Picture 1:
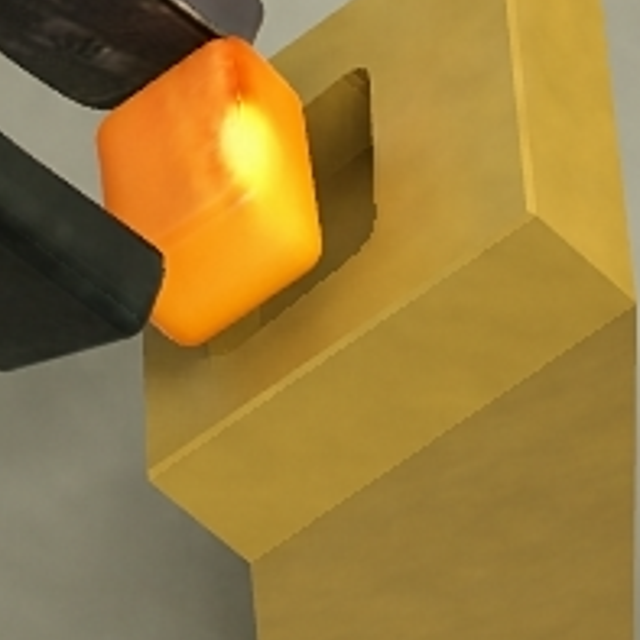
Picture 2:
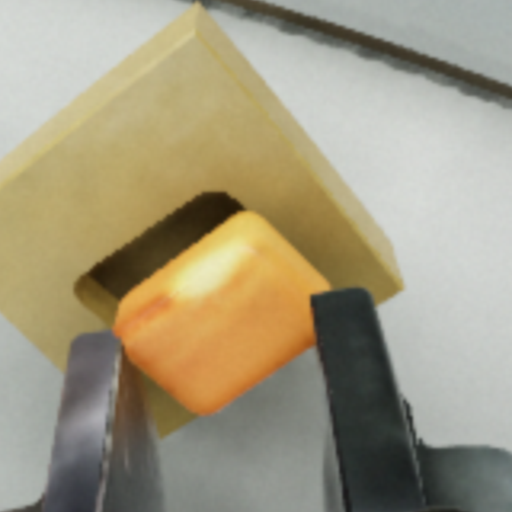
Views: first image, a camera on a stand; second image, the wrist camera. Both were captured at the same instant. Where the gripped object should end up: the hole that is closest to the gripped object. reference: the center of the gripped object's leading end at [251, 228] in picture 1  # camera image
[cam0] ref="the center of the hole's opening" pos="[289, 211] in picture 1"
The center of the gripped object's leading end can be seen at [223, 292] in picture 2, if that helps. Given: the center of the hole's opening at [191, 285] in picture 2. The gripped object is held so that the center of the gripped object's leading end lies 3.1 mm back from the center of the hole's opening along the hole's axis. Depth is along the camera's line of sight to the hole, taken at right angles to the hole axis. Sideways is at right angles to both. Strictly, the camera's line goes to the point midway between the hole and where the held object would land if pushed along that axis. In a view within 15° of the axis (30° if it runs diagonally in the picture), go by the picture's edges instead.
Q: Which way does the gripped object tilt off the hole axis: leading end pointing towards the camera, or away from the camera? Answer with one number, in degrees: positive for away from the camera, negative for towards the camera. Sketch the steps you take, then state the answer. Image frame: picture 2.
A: Leading end at [223, 292]
10 mm back along its center line: [227, 324]
If it were straight, that would be at [222, 336]
The difference has a component of 11.5 px towards the camera
At about 7.26 px/mm, that's 11.5 / 7.26 = 1.6 mm
Its back end leans asin(1.6 / 10) = 9° that way, so its leading end points away from the camera
Answer: 9
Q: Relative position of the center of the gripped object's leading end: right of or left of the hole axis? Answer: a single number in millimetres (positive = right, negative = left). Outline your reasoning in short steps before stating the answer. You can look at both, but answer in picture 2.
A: Leading end at [223, 292], hole at [191, 285]
Gap along the axis ≈ 3.1 mm
Pushed straight in, it lands at [223, 279]
Its miss has a component of 30.9 px right
Scale that way ≈ 7.84 px/mm
Offset = 30.9 / 7.84 = 3.9 mm
Answer: 3.9
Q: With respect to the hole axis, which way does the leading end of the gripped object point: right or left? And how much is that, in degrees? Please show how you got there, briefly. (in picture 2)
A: Leading end at [223, 292]
10 mm back along its center line: [227, 324]
If it were straight, that would be at [222, 336]
The difference has a component of 4.0 px right
At about 8.67 px/mm, that's 4.0 / 8.67 = 0.5 mm
Its back end leans asin(0.5 / 10) = 3° that way, so its leading end points left
Answer: 3° left
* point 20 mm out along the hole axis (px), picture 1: [135, 79]
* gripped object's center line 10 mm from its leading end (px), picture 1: [183, 168]
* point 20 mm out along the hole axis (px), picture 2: [186, 377]
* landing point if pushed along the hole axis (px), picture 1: [275, 248]
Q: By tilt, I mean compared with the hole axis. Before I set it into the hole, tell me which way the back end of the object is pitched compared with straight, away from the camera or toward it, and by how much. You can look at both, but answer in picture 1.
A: Toward the camera by 9°
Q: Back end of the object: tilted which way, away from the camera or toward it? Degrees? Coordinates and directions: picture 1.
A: Toward the camera, 9°
